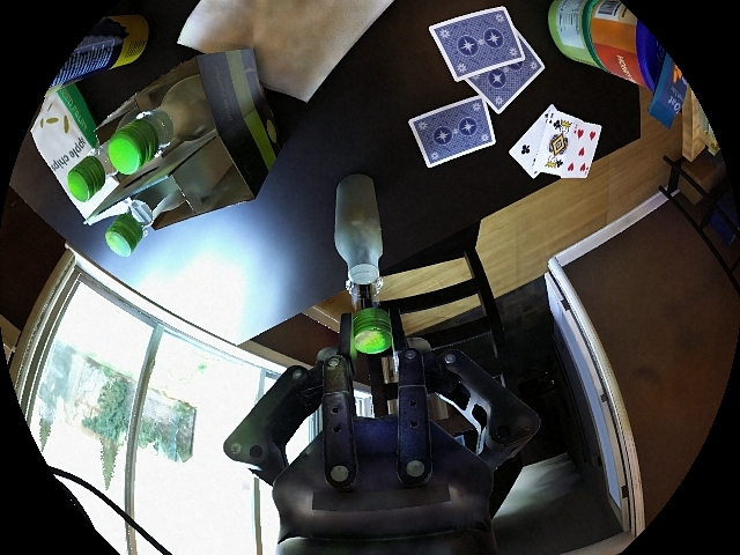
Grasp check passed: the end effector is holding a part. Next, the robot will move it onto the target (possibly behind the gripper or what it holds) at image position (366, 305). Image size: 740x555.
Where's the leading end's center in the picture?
(371, 321)
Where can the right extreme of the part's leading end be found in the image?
(390, 319)
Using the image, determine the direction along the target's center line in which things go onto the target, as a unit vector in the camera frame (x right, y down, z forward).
[-0.08, -0.76, 0.65]
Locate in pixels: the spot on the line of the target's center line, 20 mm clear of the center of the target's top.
(368, 329)
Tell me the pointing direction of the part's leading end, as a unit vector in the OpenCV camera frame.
[-0.07, -0.62, 0.78]
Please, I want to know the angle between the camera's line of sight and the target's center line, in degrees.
56.0°
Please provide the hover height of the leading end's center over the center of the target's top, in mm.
21.1 mm
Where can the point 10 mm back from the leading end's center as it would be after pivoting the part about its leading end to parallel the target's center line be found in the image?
(372, 334)
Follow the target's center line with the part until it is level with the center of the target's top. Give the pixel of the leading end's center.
(368, 295)
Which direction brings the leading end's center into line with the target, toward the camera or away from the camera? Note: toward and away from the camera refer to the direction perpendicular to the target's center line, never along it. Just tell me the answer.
Away
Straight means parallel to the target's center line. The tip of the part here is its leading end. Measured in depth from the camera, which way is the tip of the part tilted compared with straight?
Away from the camera
